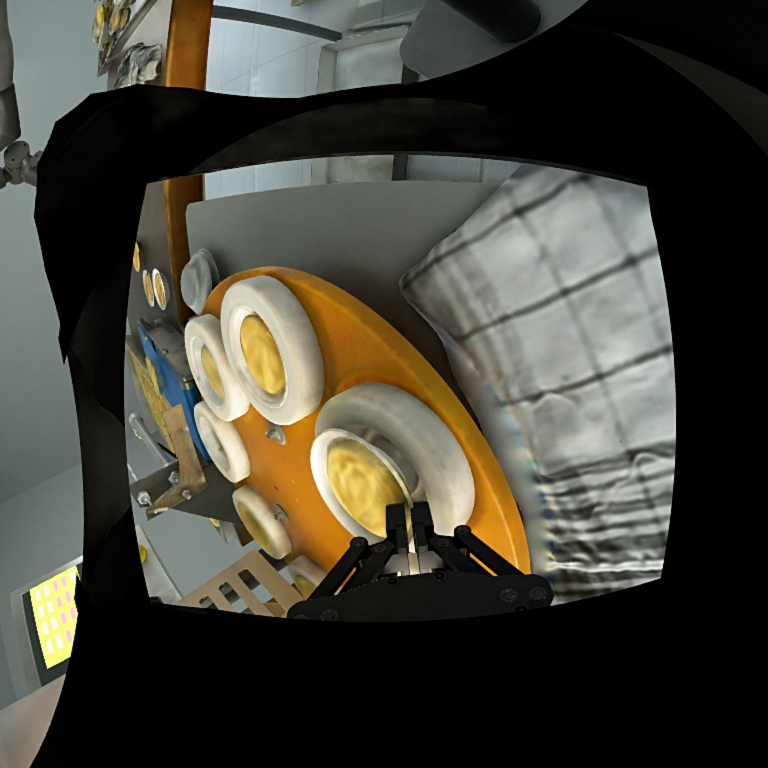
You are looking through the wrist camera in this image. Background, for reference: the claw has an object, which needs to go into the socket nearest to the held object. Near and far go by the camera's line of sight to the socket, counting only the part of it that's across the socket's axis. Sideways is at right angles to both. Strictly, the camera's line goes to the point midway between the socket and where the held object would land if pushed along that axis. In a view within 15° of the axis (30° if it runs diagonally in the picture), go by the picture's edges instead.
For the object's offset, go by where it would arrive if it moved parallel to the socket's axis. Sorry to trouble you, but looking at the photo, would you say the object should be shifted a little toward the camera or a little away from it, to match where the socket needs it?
away
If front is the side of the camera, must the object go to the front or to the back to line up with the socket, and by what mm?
To the back, 5 mm.
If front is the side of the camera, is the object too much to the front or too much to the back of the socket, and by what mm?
Too much to the front, 5 mm.
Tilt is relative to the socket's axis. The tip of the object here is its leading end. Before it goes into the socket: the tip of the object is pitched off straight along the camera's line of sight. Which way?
Away from the lens
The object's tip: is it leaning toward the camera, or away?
away
